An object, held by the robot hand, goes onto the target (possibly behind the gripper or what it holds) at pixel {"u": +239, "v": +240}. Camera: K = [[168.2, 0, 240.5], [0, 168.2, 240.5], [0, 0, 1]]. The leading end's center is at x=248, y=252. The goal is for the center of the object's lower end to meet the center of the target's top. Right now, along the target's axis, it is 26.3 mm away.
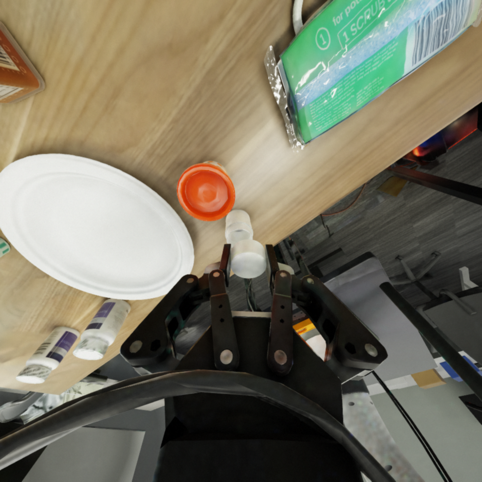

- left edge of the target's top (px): x=226, y=241
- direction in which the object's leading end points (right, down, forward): [0.01, -0.60, 0.80]
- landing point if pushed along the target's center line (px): x=245, y=237

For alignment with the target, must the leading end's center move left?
yes

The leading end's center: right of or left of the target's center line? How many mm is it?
right, 7.3 mm

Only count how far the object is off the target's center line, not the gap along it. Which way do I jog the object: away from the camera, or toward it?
away

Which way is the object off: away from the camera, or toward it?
toward
